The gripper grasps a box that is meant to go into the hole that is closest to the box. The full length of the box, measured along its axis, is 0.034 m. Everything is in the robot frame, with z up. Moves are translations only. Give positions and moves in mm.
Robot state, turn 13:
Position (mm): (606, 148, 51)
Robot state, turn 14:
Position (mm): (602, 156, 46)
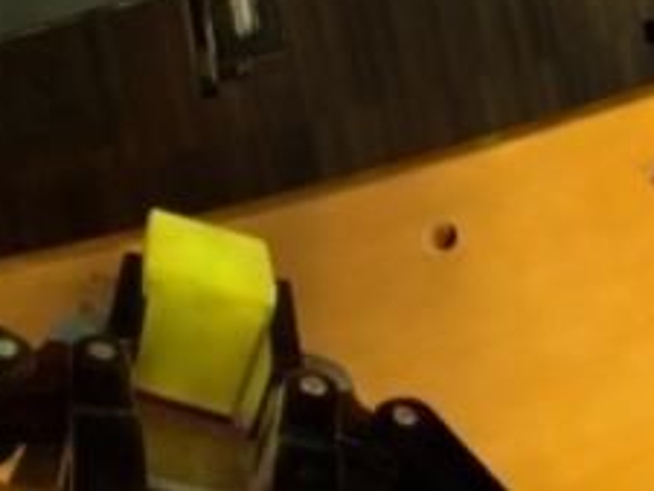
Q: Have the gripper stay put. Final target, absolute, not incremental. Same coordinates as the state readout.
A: (602, 156, 46)
